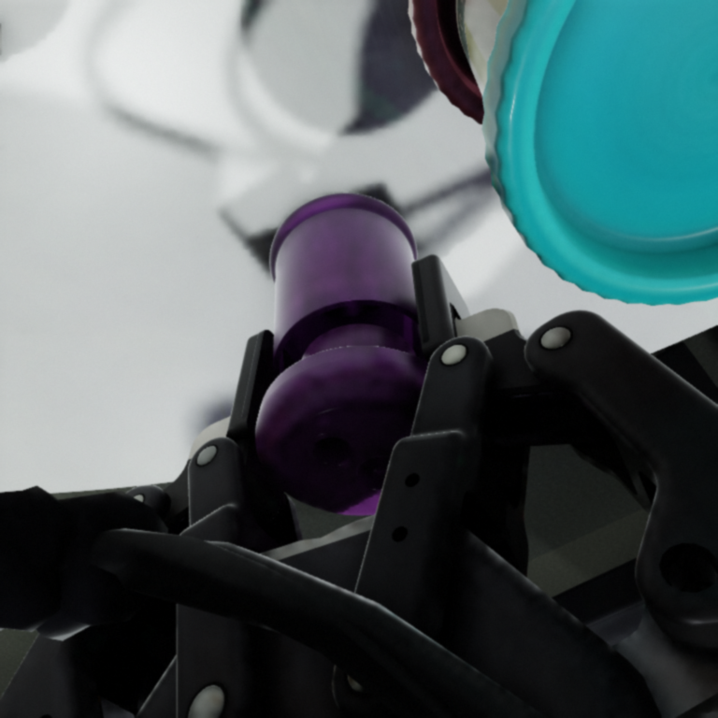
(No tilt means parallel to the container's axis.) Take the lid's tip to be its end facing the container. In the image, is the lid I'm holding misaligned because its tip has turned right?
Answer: Yes
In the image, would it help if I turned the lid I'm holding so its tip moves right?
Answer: No
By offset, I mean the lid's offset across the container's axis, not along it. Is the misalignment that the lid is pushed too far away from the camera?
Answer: No
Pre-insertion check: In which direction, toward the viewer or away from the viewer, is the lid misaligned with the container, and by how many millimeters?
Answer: Toward the viewer, 2 mm
